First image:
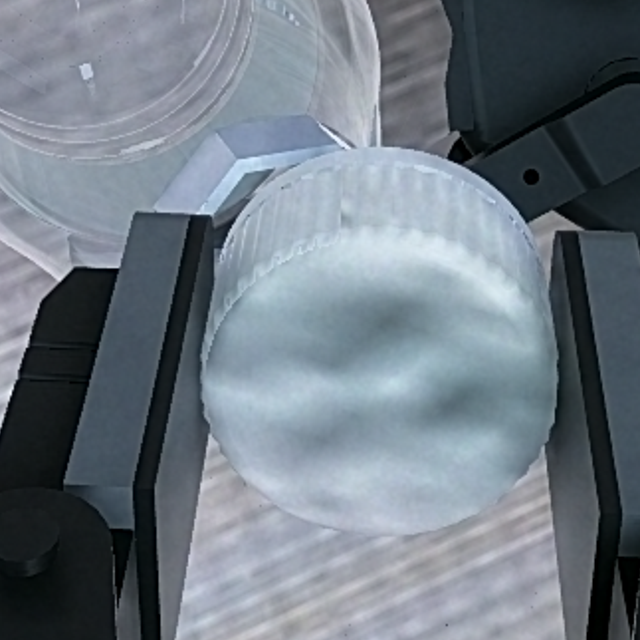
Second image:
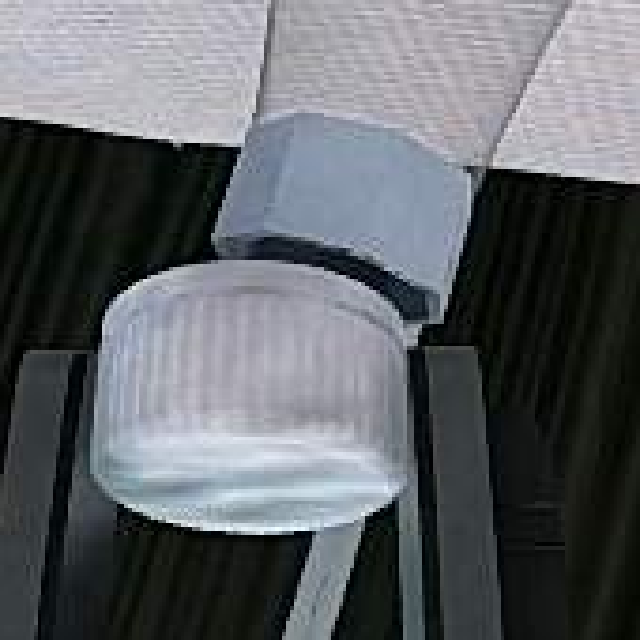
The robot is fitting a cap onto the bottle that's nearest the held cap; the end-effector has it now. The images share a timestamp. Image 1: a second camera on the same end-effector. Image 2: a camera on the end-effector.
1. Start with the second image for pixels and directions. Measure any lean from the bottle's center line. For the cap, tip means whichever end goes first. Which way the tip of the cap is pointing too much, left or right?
It points too much to the left.
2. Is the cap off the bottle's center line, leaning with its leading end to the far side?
yes
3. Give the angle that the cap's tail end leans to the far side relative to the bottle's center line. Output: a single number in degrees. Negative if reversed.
-15
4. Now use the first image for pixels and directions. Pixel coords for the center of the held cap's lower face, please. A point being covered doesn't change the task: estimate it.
[380, 293]
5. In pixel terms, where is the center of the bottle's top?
[301, 271]
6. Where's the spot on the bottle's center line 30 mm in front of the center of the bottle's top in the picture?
[386, 382]
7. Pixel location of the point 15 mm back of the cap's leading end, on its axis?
[378, 384]
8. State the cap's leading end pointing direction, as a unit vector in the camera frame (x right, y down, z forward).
[0.07, -0.37, 0.93]
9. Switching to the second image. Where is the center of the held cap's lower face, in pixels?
[253, 336]
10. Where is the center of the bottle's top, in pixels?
[327, 282]
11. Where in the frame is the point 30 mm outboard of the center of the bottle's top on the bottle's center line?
[244, 557]
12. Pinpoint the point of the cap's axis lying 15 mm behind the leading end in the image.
[249, 471]
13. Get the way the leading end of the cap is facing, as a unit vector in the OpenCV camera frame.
[0.02, -0.92, 0.39]
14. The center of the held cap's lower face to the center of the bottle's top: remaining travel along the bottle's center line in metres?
0.0078 m
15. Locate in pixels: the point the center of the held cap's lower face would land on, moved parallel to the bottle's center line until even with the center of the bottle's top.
[275, 267]
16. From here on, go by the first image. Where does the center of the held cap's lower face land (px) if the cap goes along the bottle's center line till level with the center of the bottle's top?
[358, 269]
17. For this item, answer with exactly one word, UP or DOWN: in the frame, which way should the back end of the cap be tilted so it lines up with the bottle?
UP
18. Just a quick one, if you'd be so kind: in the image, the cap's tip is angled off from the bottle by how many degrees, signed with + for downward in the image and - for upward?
-13°
